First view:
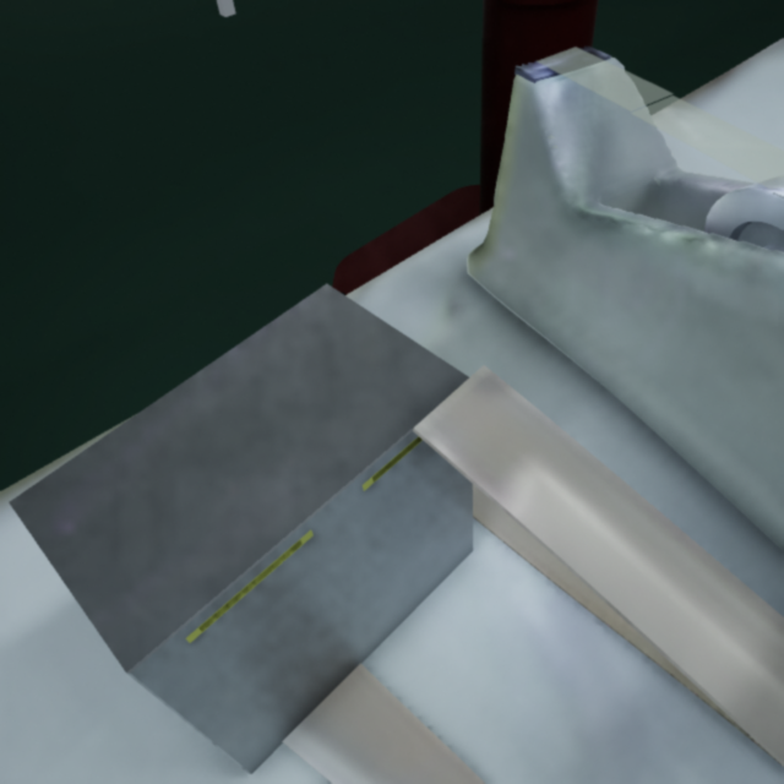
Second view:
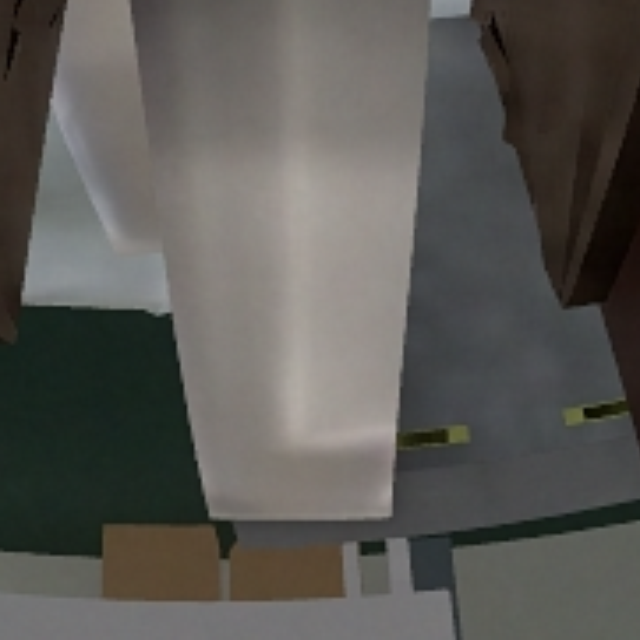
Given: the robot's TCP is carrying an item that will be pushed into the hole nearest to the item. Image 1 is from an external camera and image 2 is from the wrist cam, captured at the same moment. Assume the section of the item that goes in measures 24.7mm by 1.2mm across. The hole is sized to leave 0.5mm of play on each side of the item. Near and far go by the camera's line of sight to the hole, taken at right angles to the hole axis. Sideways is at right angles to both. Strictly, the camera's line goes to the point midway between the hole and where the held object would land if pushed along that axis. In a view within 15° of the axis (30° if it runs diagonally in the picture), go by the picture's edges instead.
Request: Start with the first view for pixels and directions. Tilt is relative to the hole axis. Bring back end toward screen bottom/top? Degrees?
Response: Toward screen top, 5°
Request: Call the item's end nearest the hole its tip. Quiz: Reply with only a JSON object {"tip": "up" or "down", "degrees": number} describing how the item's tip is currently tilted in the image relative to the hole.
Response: {"tip": "up", "degrees": 5}
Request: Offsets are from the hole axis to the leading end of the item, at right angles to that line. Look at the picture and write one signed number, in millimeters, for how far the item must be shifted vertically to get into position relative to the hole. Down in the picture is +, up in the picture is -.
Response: +13.5 mm
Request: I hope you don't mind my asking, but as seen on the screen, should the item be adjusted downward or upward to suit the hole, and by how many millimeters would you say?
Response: Downward, 13.5 mm
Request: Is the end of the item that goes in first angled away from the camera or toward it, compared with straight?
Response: toward
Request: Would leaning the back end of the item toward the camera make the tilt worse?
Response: No
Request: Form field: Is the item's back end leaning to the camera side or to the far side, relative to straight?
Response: The back end leans 11° to the far side.
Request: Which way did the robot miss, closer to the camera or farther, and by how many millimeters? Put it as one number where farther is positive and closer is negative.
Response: -5.6 mm
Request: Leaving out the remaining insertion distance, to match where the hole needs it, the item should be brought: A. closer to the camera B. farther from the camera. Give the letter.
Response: B
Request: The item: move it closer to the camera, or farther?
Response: Farther
